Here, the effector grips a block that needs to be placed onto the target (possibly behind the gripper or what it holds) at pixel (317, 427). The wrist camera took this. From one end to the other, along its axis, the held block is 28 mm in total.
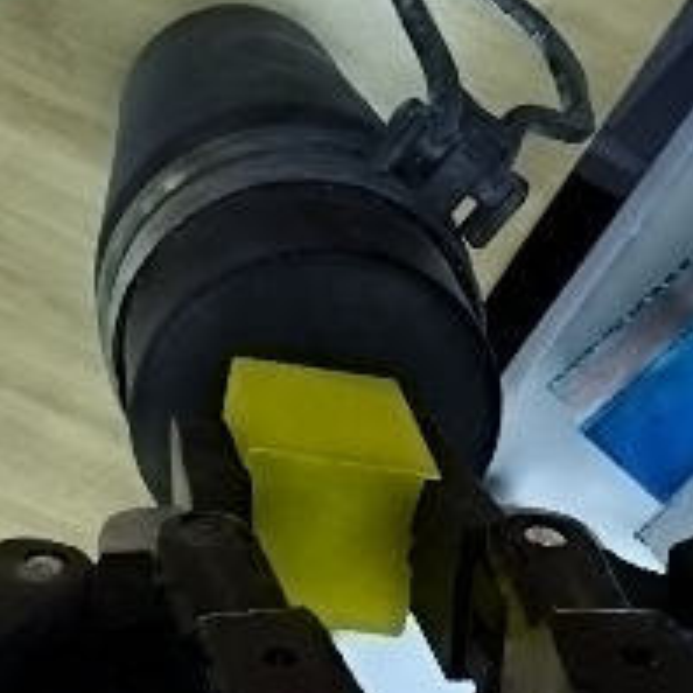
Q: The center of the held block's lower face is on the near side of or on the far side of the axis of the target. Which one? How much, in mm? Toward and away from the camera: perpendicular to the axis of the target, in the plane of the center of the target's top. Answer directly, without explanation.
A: 4.3 mm to the near side
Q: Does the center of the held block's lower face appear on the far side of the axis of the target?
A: no
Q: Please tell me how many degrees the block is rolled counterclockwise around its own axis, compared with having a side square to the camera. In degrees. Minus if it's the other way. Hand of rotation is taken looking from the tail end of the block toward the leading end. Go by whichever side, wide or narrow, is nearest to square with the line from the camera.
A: -22
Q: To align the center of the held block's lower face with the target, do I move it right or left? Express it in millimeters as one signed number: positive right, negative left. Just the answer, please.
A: 3.2
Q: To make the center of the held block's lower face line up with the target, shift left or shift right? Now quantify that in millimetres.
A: 3.2 mm right
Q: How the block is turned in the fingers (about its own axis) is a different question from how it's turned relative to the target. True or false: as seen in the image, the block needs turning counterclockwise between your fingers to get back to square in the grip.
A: True
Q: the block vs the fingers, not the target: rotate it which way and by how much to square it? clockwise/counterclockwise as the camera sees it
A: counterclockwise, 6°
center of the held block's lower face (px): [300, 440]
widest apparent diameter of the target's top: 367 px
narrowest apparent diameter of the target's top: 321 px
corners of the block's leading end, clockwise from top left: [231, 354], [398, 374], [364, 521], [206, 503]
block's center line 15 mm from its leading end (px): [313, 492]
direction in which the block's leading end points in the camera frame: [0.02, -0.34, 0.94]
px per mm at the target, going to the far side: 5.2
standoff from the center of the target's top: 9.9 mm
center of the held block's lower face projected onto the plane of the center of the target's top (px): [292, 410]
